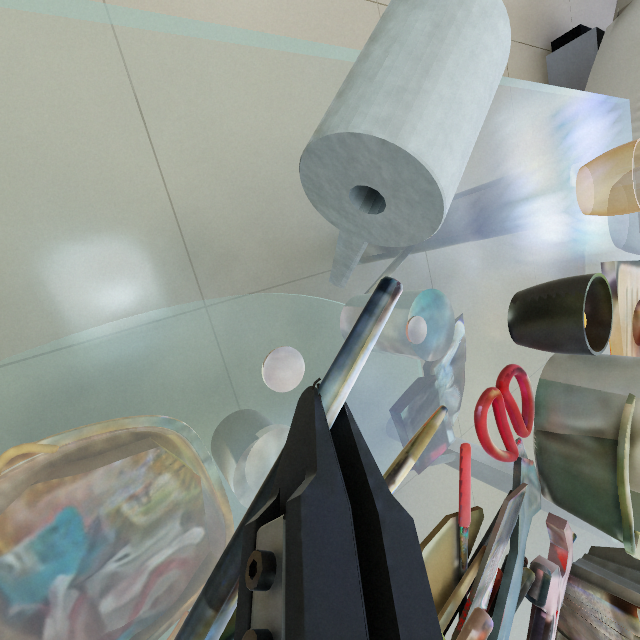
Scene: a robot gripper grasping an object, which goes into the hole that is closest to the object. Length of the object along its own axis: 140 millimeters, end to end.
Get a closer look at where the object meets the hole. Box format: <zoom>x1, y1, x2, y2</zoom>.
<zoom>310, 150, 540, 380</zoom>
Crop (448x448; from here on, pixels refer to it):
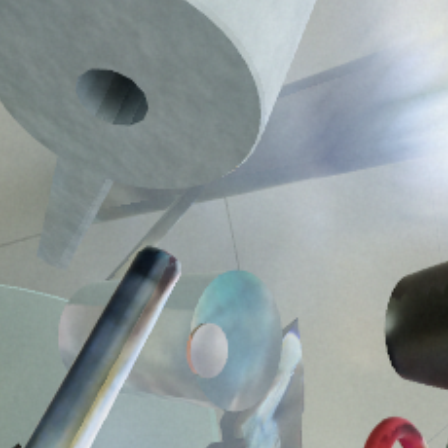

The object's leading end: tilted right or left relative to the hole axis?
Right

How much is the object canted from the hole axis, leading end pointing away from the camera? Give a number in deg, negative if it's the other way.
-16

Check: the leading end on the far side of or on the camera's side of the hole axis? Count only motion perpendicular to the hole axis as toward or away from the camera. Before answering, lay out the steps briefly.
Leading end at (164, 251), hole at (111, 98)
Gap along the axis ≈ 17.9 mm
Pushed straight in, it lands at (206, 153)
Its miss has a component of 13.2 px away from the camera
Scale that way ≈ 4.2 px/mm
Offset = 13.2 / 4.2 = 3.1 mm
Answer: Far side

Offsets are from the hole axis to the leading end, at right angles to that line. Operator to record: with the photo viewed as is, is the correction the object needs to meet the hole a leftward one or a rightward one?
Leftward

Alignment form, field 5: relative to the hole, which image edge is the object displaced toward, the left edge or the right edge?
Right edge

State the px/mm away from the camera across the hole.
4.3

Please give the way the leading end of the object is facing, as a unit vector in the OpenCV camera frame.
[0.48, -0.88, -0.04]

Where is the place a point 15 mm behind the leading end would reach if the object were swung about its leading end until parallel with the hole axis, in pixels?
(126, 342)
